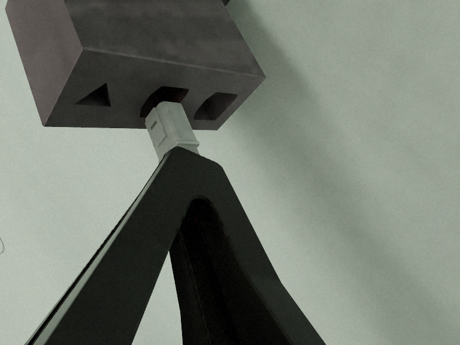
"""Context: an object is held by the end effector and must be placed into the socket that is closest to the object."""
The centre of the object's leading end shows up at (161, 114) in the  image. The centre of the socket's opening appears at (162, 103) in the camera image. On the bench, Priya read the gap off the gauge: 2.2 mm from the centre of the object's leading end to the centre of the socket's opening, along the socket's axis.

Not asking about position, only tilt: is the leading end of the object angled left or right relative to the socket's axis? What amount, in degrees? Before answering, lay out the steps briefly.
Leading end at (161, 114)
10 mm back along its center line: (173, 142)
If it were straight, that would be at (174, 142)
The difference has a component of 1.2 px left
At about 3.65 px/mm, that's 1.2 / 3.65 = 0.3 mm
Its rear end leans asin(0.3 / 10) = 2° that way, so its leading end points right
Answer: right, 2 degrees
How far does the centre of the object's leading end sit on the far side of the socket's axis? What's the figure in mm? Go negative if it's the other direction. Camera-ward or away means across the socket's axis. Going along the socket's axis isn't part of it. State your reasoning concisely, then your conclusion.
Leading end at (161, 114), socket at (162, 103)
Gap along the axis ≈ 2.2 mm
Pushed straight in, it lands at (159, 107)
Its miss has a component of 3.0 px farther from the camera
Scale that way ≈ 1.92 px/mm
Offset = 3.0 / 1.92 = 1.6 mm
Answer: 1.6
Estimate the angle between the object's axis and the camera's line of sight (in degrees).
57 degrees
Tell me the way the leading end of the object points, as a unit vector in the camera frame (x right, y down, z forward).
[-0.38, -0.84, 0.38]
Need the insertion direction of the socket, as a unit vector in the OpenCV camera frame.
[-0.41, -0.84, 0.34]
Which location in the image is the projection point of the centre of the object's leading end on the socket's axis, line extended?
(165, 109)
